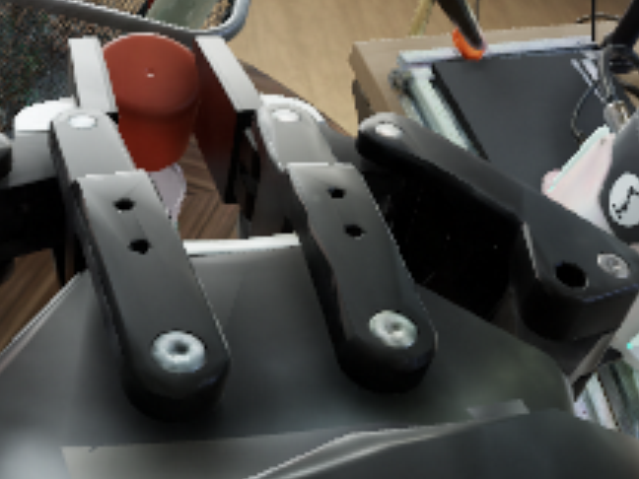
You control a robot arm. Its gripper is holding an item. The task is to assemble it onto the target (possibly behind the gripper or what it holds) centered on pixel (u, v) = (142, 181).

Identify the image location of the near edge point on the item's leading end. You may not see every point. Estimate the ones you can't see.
(127, 172)

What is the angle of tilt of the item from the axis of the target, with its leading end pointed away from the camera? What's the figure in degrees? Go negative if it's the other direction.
3.3

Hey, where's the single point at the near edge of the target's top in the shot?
(135, 217)

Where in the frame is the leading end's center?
(137, 129)

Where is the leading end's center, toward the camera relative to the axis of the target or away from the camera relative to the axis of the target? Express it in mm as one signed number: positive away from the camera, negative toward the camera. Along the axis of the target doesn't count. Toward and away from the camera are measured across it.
0

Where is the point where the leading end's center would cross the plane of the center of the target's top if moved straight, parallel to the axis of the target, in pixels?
(127, 178)

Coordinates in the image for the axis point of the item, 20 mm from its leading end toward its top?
(148, 75)

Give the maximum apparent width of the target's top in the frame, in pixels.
87 px

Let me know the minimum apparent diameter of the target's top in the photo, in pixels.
69 px
